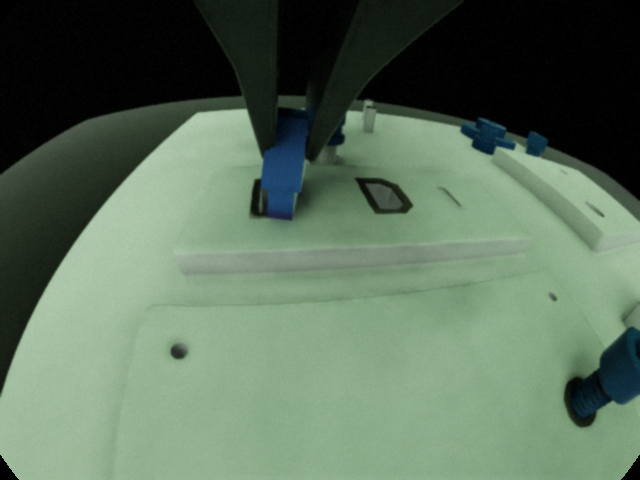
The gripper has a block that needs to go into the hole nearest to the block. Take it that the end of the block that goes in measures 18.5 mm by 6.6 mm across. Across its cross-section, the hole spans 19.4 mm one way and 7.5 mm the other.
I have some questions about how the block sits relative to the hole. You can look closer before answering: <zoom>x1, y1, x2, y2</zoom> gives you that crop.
<zoom>200, 100, 370, 270</zoom>
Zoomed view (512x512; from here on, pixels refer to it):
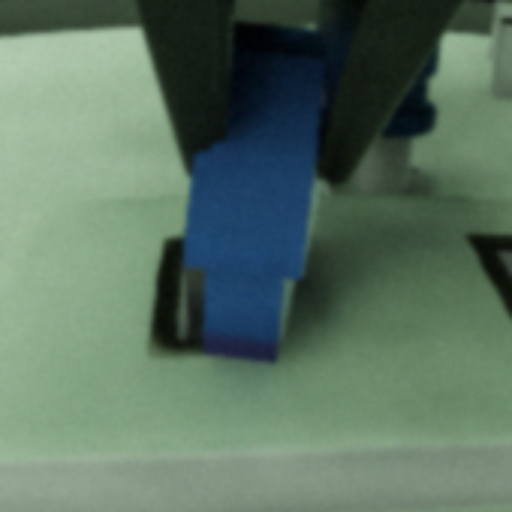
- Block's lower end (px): [255, 302]

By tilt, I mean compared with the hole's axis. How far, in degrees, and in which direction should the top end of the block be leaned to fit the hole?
3° to the left

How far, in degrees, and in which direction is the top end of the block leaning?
3° to the right

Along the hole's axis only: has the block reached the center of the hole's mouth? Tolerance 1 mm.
Yes

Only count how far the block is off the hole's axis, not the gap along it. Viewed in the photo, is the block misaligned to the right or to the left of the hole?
Right
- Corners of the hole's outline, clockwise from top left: [183, 245], [249, 243], [255, 337], [174, 340]

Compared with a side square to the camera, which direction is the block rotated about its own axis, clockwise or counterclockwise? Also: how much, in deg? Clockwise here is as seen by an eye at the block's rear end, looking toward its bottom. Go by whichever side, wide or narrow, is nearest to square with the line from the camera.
7 degrees clockwise

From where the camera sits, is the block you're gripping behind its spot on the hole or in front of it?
In front
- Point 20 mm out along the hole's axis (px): [213, 97]

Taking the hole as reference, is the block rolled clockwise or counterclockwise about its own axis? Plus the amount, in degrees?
11 degrees clockwise

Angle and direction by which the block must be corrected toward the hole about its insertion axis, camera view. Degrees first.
11° counterclockwise
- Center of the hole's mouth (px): [215, 287]
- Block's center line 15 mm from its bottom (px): [266, 159]
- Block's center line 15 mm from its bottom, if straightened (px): [257, 156]
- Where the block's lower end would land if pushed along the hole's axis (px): [255, 310]
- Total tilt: 4 degrees
